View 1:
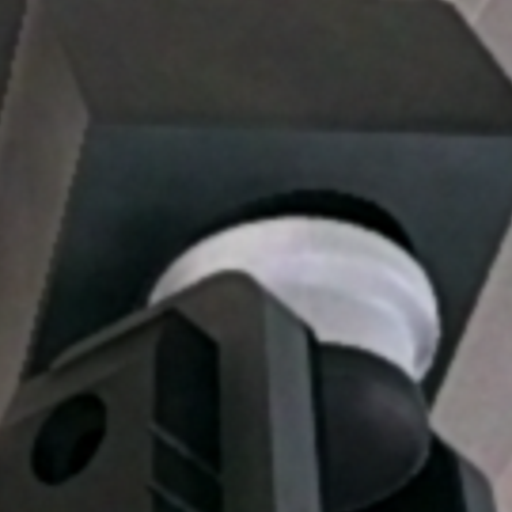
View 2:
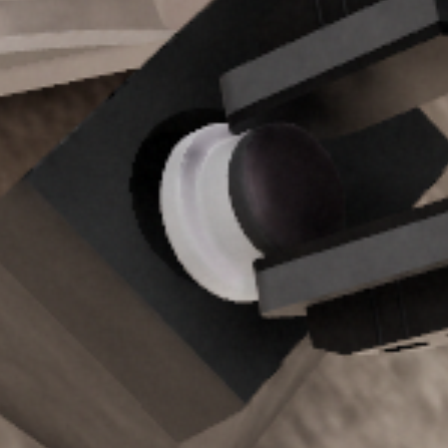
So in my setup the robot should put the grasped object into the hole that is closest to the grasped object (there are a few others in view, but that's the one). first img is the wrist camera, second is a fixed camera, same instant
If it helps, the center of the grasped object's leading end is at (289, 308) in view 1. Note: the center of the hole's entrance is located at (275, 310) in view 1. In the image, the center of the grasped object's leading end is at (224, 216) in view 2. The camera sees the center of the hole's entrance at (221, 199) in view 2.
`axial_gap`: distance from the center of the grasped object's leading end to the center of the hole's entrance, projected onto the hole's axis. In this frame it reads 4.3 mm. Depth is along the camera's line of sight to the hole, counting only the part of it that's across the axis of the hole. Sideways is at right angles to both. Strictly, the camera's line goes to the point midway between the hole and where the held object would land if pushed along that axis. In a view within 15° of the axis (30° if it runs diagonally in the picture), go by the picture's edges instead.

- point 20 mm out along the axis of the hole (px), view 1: (362, 494)
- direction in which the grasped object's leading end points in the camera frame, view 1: [-0.02, -0.64, 0.77]
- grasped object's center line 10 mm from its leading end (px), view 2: (279, 195)
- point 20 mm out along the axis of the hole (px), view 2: (292, 145)
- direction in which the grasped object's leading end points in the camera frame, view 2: [-0.73, 0.27, 0.63]
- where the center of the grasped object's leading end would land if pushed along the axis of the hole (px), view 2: (210, 226)
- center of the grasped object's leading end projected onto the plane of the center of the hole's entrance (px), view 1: (272, 272)
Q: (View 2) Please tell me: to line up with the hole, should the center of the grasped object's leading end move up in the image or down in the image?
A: up
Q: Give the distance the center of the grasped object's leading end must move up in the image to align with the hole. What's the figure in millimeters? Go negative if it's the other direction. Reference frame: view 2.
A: 2.1
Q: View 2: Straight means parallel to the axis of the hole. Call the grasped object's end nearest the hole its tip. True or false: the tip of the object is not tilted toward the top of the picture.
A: False
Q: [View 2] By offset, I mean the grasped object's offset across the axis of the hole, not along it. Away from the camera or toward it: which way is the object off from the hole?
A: toward
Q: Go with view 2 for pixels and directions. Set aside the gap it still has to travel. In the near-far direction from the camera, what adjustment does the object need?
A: Move it farther from the camera.
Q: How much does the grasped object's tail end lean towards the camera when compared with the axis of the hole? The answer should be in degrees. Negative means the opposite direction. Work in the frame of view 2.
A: -12
